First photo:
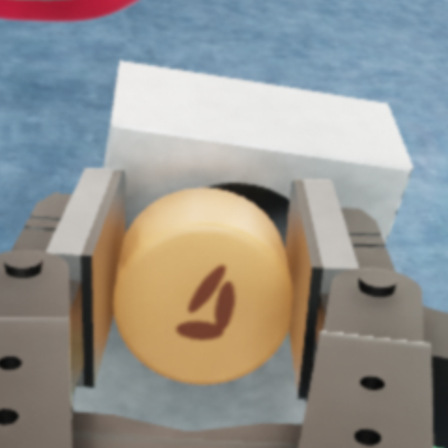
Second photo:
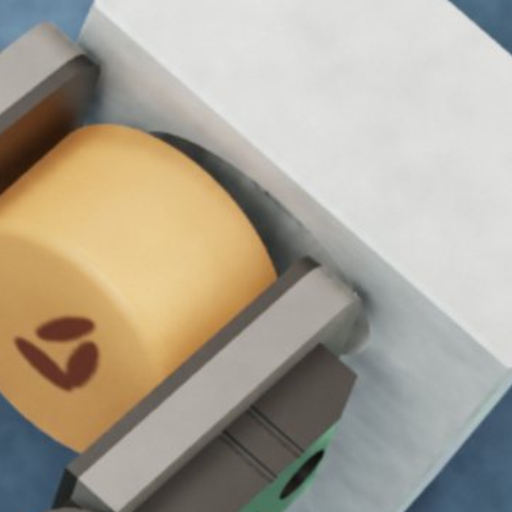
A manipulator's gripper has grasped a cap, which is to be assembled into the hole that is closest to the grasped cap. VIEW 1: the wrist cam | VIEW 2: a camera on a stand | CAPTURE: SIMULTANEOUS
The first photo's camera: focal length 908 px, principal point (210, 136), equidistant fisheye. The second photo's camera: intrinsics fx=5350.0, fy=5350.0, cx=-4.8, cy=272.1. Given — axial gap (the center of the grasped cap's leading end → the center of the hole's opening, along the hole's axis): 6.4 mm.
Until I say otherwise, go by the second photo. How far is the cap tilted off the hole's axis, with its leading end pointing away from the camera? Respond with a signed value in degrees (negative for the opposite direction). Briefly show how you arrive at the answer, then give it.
If it were straight, the cap would be seen about 72° from end-on
It's seen about 57° from end-on
Its tail end leans 72 - 57 = 15° nearer to the camera, so its leading end points further from the camera
=> 15
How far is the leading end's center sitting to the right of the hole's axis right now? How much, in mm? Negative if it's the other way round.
-5.9
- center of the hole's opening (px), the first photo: (231, 253)
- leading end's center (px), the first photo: (202, 266)
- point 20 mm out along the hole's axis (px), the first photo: (236, 324)
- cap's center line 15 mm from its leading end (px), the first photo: (203, 302)
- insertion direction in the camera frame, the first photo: [-0.03, -0.51, 0.86]
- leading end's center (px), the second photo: (166, 247)
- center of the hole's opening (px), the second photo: (248, 244)
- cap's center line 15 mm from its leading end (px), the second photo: (72, 331)
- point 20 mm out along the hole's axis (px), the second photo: (121, 382)
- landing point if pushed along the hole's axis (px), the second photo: (207, 203)
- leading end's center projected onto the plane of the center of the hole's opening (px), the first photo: (201, 245)
